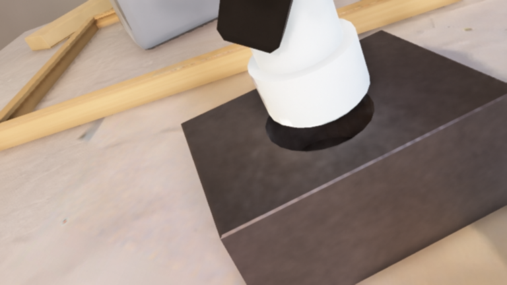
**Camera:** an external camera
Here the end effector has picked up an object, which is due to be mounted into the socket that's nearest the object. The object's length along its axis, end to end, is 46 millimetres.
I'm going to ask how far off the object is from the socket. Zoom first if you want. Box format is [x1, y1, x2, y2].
[240, 0, 440, 200]
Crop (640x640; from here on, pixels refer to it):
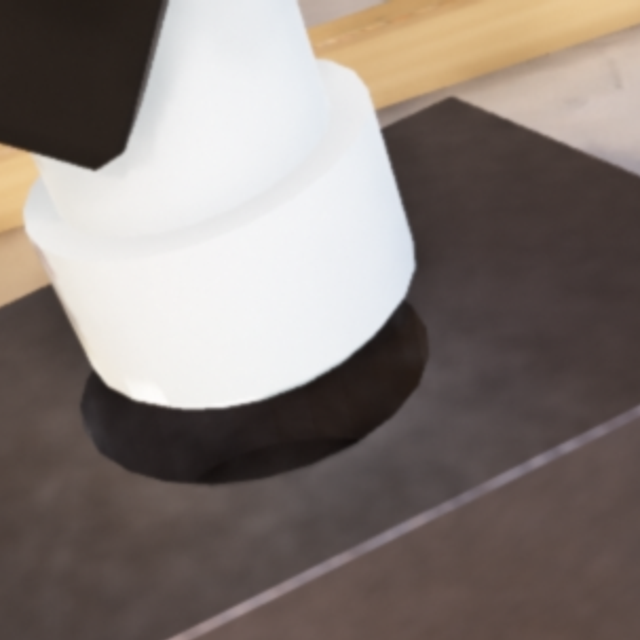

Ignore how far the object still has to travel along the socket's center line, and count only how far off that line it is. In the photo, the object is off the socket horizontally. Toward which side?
The right side

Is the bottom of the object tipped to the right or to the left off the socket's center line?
Right

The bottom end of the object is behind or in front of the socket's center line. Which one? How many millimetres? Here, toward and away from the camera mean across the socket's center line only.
4.2 mm behind

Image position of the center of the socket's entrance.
x=247, y=368

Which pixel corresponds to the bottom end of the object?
x=249, y=308

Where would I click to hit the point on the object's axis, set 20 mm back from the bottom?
x=190, y=154

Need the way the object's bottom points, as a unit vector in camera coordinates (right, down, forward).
[0.40, 0.72, 0.57]

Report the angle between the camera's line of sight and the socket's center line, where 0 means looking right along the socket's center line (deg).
57
